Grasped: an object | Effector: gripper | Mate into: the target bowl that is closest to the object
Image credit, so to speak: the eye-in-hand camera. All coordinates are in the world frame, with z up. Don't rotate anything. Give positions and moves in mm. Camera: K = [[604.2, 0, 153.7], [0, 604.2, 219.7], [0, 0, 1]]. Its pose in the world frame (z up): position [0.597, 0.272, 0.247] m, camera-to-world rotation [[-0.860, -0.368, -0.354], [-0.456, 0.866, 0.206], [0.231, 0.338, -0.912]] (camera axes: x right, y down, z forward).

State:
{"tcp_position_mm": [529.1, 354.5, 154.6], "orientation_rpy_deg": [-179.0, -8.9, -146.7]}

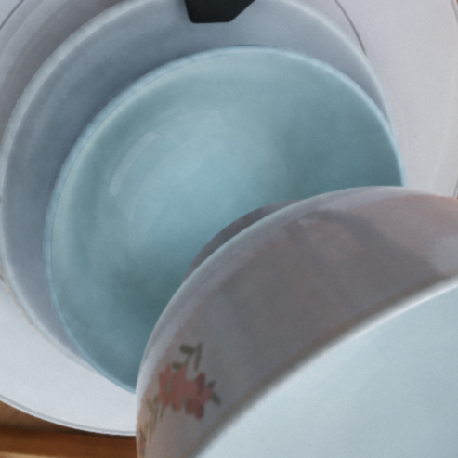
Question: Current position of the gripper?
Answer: [529.1, 354.5, 154.6]
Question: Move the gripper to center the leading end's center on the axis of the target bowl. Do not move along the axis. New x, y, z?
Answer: [533.2, 352.5, 154.6]
